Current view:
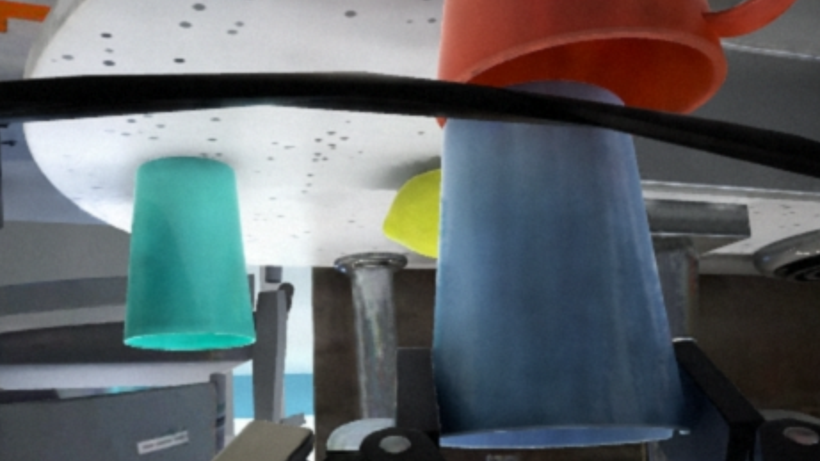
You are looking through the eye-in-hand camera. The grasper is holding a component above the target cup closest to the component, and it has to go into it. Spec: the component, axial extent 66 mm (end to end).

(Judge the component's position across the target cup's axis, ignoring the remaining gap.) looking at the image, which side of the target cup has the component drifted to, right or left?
left

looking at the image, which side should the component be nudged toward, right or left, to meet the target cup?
right

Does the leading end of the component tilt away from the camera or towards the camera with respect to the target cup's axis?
away

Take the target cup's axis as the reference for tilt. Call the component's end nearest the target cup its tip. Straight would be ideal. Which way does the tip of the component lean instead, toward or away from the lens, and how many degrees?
Away from the lens, 4°

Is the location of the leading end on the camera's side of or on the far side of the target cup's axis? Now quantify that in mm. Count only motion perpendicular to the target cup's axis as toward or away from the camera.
0.3 mm to the far side

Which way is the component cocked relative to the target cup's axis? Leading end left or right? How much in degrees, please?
1° right

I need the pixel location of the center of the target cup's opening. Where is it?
[575, 102]

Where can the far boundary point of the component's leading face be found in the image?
[538, 158]

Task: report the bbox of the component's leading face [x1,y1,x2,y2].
[442, 76, 627, 159]

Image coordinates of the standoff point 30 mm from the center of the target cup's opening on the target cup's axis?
[589, 243]

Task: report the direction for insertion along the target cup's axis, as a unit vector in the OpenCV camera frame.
[-0.06, -0.99, 0.16]

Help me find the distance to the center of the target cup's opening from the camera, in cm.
17.9 cm

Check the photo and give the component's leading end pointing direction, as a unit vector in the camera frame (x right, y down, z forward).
[-0.02, -0.97, 0.23]

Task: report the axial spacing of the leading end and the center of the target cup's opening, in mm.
2.9

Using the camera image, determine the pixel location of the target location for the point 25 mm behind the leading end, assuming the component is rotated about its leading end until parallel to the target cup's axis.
[543, 238]

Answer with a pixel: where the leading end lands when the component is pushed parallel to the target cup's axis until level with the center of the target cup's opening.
[531, 109]

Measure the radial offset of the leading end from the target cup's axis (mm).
9.0
